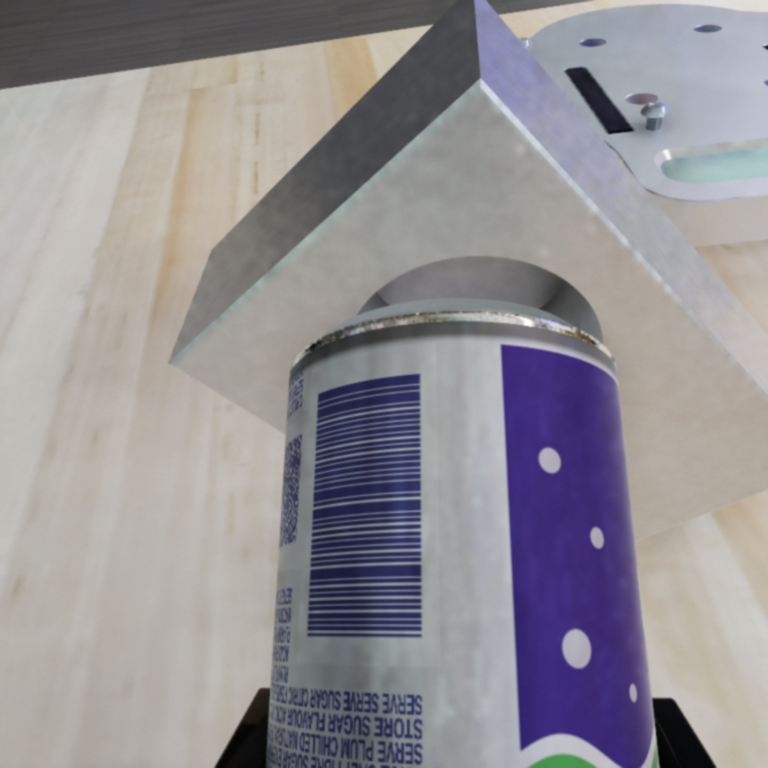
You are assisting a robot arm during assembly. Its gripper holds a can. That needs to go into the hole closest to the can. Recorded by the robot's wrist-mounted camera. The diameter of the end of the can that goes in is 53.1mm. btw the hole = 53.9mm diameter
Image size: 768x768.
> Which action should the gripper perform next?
Swing the can's tail end 24.2° toward the camera, pivoting on its leading end. Move the can 0.43 cm right and 2.32 cm away from the camera. Then push it straight in.
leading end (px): (449, 354)
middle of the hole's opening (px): (472, 359)
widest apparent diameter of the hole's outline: 256 px
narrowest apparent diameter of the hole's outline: 183 px
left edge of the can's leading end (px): (315, 358)
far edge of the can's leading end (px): (452, 398)
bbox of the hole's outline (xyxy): [347, 255, 602, 439]
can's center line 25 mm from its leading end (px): (452, 502)
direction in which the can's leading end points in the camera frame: [0.01, -0.94, 0.34]
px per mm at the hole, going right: 4.7
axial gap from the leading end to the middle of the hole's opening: 2.25 cm
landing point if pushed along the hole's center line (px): (449, 273)
